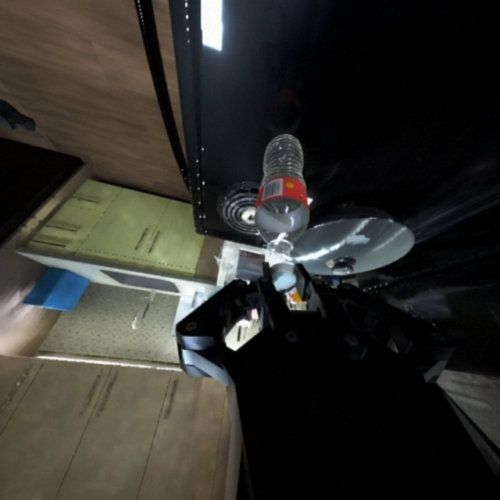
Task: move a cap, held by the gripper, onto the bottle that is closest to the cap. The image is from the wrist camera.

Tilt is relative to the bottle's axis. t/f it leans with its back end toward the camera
true
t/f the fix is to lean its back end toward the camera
false
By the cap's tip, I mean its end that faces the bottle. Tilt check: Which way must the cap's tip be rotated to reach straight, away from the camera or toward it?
The tip must be rotated 20.9° toward the camera.
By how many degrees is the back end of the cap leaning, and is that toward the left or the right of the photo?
7.9°, toward the right.
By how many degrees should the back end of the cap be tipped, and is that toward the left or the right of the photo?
7.9°, toward the left.
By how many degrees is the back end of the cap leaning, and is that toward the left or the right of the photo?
7.9°, toward the right.
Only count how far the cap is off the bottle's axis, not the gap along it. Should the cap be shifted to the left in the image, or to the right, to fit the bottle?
It should be shifted to the left.
